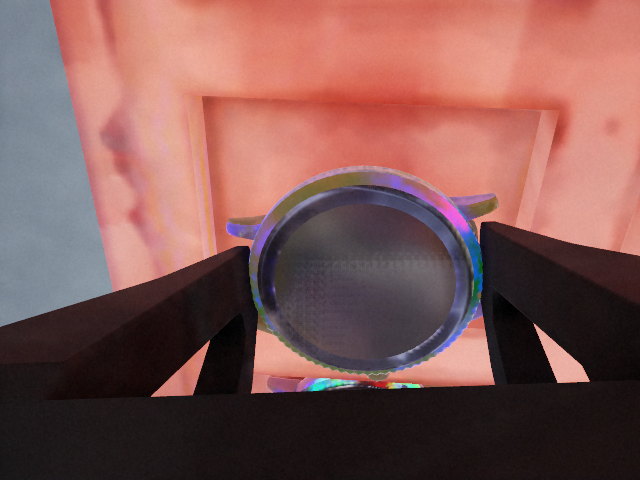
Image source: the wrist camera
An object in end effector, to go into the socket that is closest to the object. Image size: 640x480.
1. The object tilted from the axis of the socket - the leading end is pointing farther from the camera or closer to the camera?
Farther
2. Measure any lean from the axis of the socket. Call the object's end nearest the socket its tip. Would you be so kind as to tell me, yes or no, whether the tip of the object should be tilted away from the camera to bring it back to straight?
No
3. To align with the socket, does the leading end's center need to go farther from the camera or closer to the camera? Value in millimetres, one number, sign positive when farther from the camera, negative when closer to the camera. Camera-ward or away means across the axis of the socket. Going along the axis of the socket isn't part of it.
0
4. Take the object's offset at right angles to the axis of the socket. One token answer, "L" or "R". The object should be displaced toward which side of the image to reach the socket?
L
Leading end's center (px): [365, 256]
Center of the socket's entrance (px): [362, 224]
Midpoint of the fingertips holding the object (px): [364, 266]
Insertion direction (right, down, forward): [0.08, -0.62, 0.78]
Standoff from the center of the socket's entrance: 10 mm
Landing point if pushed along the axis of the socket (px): [367, 224]
